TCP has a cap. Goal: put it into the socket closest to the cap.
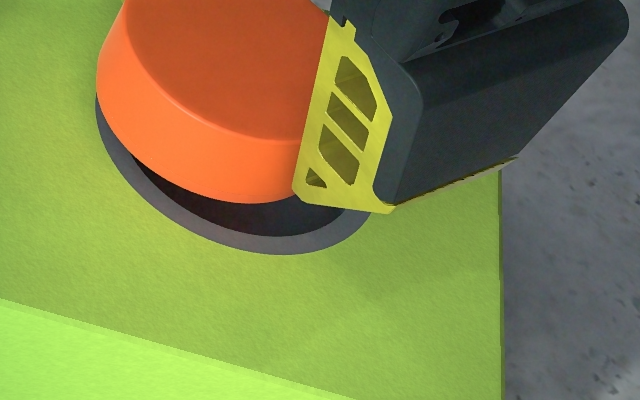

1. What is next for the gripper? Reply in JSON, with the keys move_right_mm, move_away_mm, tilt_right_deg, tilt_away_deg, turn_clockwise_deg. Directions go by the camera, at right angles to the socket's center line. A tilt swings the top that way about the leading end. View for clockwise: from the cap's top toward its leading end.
{"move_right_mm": 7.3, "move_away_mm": -0.2, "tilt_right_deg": 0, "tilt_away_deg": -1, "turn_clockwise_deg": 0}
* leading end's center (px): x=213, y=110
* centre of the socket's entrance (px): x=240, y=137
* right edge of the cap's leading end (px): x=323, y=166
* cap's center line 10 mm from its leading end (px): x=230, y=76
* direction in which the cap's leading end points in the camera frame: [-0.37, 0.65, 0.66]
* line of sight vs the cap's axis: 50 degrees
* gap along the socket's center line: 3.0 mm
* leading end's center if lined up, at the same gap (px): x=245, y=127
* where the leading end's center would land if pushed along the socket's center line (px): x=208, y=120
